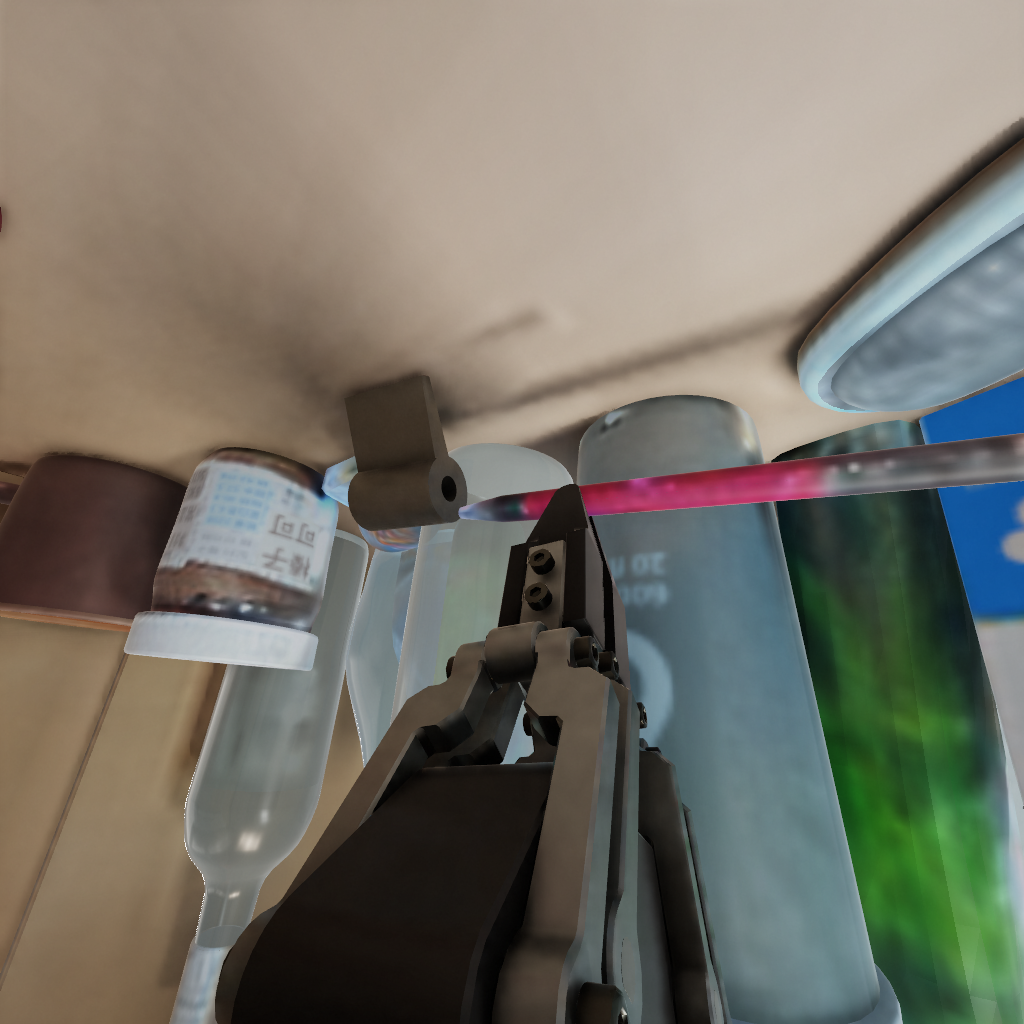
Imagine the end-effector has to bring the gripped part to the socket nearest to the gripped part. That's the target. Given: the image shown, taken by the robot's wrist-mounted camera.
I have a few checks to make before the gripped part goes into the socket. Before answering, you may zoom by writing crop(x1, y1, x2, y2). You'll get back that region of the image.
crop(390, 420, 540, 570)
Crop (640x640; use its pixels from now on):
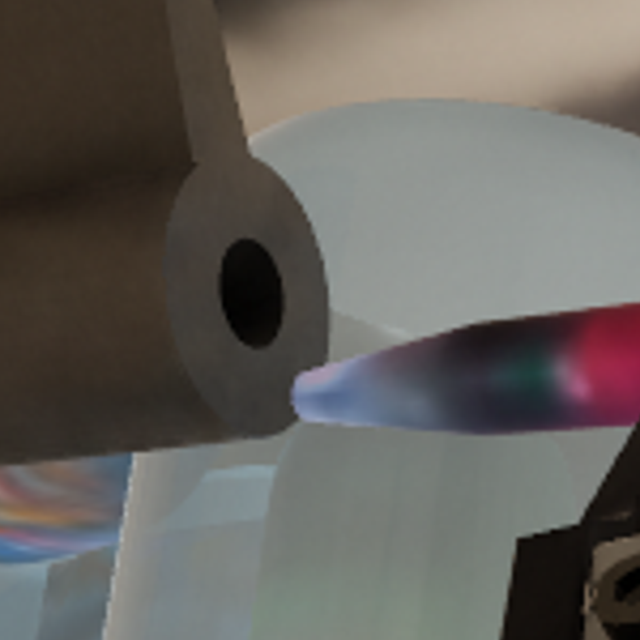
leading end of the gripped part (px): (307, 396)
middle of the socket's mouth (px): (252, 293)
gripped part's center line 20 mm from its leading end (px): (499, 377)
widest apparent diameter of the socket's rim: 112 px
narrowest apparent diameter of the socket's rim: 63 px
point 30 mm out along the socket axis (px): (549, 249)
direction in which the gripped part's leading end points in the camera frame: [-0.85, 0.08, 0.53]
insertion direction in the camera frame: [-0.89, 0.10, 0.45]
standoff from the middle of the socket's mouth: 6 mm
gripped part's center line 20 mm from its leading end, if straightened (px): (509, 372)
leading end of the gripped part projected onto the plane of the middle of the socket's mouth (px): (248, 403)
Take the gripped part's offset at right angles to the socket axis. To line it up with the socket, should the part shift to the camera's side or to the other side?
the other side
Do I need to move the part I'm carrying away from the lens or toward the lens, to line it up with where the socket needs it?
I need to move it away from the lens.
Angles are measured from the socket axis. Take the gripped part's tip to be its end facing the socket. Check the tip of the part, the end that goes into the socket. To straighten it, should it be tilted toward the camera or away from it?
Toward the camera
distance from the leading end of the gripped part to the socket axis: 10 mm
